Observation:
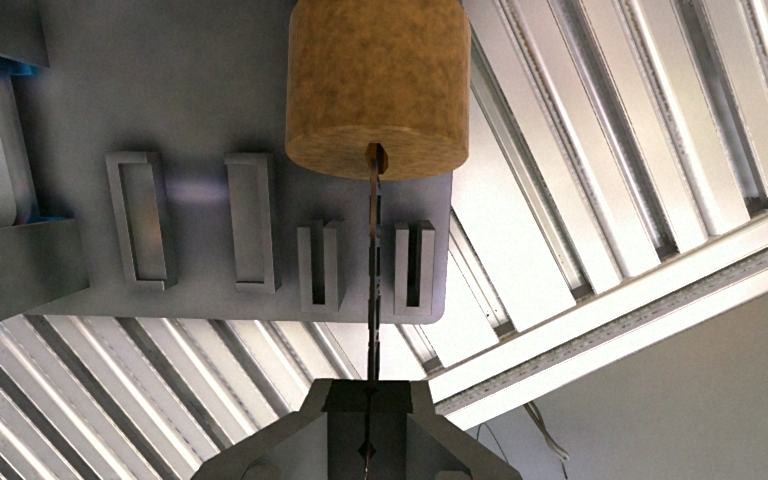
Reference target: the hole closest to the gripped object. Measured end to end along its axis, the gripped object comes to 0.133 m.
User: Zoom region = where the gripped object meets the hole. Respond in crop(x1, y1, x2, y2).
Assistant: crop(220, 110, 550, 440)
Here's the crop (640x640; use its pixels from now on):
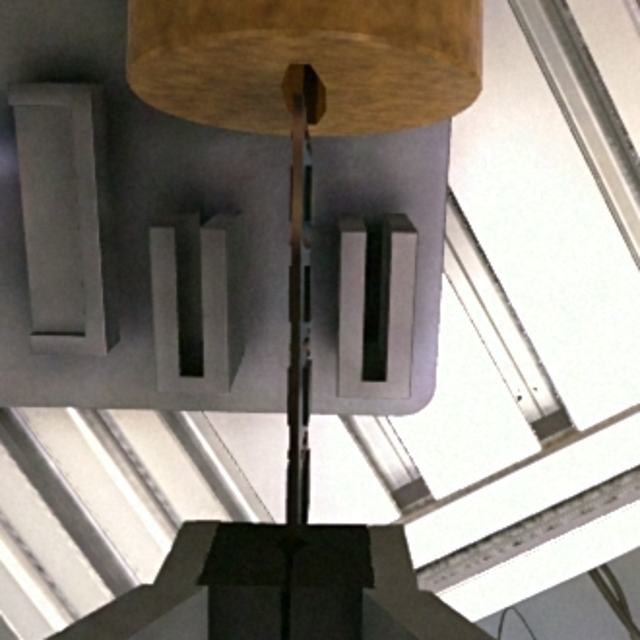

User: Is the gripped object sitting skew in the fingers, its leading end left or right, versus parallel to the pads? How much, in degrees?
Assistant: Right, 0.1°

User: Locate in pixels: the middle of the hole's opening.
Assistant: (305, 99)

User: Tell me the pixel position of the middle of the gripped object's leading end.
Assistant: (303, 123)

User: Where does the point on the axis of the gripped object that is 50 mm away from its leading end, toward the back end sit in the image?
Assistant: (299, 441)

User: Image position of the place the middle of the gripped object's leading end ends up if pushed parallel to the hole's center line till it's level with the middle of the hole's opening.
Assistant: (304, 104)

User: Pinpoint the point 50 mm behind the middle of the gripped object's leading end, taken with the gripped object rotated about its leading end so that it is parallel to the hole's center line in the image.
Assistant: (295, 439)

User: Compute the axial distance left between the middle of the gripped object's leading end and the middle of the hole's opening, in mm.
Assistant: 3 mm

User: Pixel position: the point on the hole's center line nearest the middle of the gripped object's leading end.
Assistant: (304, 118)

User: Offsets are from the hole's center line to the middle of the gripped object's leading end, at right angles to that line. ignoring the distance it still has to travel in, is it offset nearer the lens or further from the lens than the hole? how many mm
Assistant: further from the lens, 3 mm

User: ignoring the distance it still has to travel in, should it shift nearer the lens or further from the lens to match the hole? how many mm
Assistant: nearer the lens, 3 mm

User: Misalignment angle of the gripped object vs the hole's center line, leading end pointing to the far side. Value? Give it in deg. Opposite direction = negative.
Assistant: 1.4
